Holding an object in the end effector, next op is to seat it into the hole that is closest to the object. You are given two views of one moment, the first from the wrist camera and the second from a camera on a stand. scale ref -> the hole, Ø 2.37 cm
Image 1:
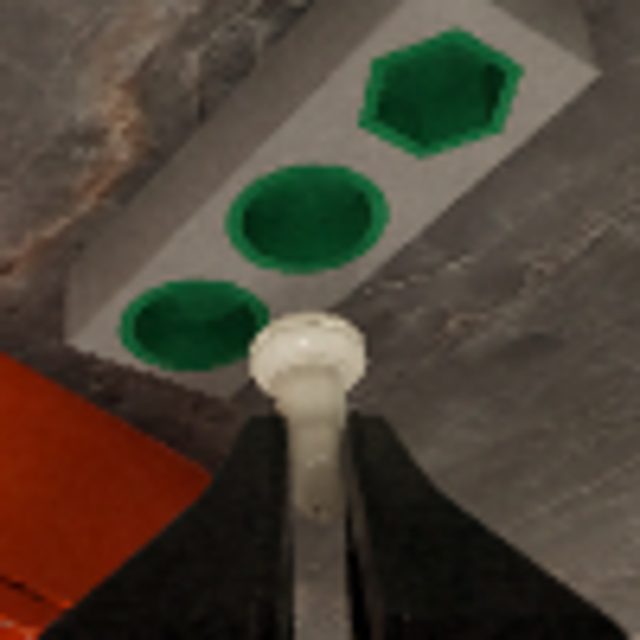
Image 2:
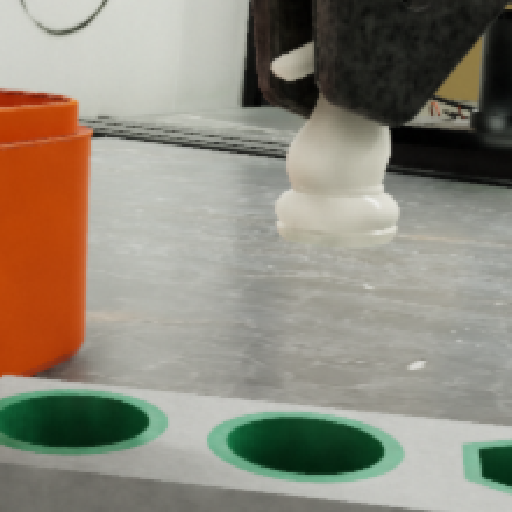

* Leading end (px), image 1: (306, 342)
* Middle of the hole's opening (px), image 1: (307, 221)
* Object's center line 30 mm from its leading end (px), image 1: (321, 507)
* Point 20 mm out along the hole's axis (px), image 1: (319, 308)
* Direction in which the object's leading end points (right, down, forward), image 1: [-0.11, -0.77, 0.63]
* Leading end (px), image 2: (335, 237)
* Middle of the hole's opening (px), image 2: (305, 444)
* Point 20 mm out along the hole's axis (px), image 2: (314, 314)
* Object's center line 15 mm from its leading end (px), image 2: (339, 137)
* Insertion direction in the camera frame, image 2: [-0.06, 0.98, 0.17]
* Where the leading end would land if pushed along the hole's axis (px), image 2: (322, 433)
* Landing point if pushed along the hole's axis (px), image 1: (290, 203)

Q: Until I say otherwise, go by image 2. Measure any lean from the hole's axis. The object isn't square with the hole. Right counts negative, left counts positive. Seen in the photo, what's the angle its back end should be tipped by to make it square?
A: -1.7°

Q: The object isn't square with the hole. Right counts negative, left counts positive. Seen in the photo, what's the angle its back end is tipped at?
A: 1.7°

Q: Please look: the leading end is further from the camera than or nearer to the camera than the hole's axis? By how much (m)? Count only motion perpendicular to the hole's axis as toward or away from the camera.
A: Further, 0.0054 m

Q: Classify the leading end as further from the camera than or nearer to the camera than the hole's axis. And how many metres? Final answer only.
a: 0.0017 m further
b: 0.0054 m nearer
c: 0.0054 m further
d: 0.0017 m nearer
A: c

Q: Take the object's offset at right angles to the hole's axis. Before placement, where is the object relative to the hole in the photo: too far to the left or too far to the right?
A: It's too far to the right.

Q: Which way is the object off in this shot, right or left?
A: It's off to the right.
